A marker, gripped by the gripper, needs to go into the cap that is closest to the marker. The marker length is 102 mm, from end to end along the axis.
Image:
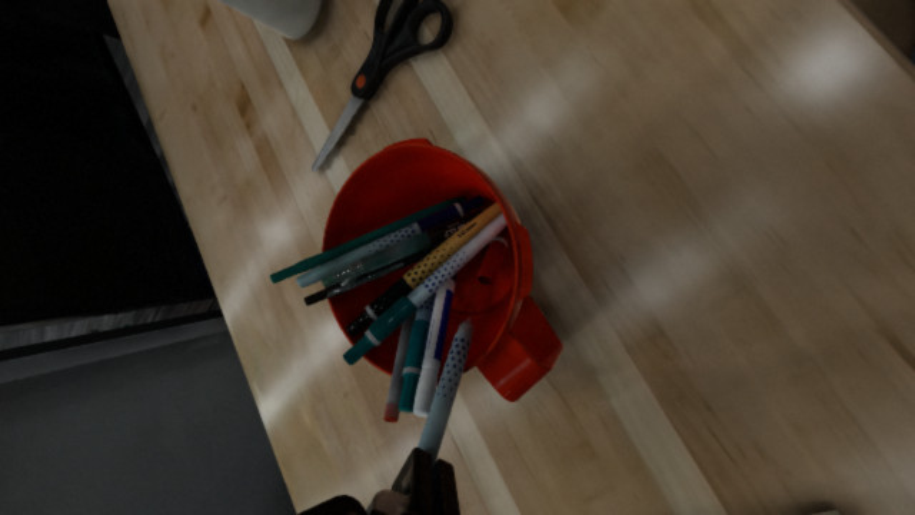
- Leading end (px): x=469, y=317
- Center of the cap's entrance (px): x=484, y=280
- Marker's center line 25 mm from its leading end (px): x=458, y=352
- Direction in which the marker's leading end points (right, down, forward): [0.27, -0.64, 0.72]
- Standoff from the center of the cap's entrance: 26.1 mm
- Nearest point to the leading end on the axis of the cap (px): x=470, y=315
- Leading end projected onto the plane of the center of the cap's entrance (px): x=483, y=282
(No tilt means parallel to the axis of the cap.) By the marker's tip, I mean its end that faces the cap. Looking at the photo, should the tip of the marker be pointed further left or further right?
It should be pointed further right.
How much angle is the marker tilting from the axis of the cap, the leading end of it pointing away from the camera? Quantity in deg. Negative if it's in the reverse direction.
+12
